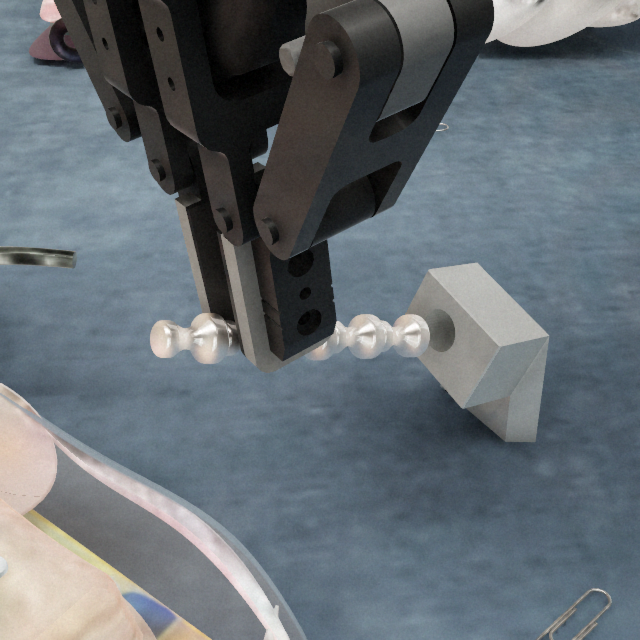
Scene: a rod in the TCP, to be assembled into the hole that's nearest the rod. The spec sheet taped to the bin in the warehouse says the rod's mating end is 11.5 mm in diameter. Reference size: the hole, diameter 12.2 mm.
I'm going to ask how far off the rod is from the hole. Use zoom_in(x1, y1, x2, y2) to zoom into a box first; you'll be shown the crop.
zoom_in(300, 210, 550, 460)
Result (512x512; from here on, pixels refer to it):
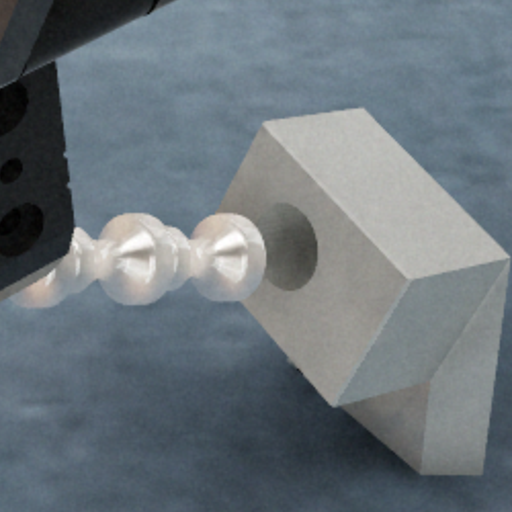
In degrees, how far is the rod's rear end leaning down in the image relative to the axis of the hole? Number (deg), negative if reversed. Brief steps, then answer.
Leading end at (238, 257)
30 mm back along its center line: (64, 260)
If it were straight, that would be at (64, 291)
The difference has a component of 31.0 px up in the image
At about 8.12 px/mm, that's 31.0 / 8.12 = 3.8 mm
Its rear end leans asin(3.8 / 30) = 7° that way, so its leading end points down in the image
Answer: -7
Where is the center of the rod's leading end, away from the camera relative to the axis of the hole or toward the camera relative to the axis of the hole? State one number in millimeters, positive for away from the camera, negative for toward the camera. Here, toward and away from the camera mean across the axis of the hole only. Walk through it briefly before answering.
Leading end at (238, 257), hole at (285, 246)
Gap along the axis ≈ 12.6 mm
Pushed straight in, it lands at (303, 244)
Its miss has a component of 18.6 px toward the camera
Scale that way ≈ 5.22 px/mm
Offset = 18.6 / 5.22 = 3.6 mm
Answer: -3.6
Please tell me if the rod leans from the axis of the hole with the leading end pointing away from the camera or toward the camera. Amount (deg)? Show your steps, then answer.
Leading end at (238, 257)
30 mm back along its center line: (64, 260)
If it were straight, that would be at (64, 291)
The difference has a component of 4.1 px toward the camera
At about 5.07 px/mm, that's 4.1 / 5.07 = 0.8 mm
Its rear end leans asin(0.8 / 30) = 2° that way, so its leading end points away from the camera
Answer: Away, 2°
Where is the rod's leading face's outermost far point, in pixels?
(208, 263)
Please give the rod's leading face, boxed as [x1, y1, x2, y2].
[207, 214, 269, 301]
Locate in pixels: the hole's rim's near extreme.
(316, 240)
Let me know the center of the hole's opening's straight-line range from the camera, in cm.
27.4 cm
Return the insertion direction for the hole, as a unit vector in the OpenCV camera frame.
[0.78, -0.13, 0.62]
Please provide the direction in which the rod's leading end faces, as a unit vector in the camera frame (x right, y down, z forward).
[0.78, 0.00, 0.63]
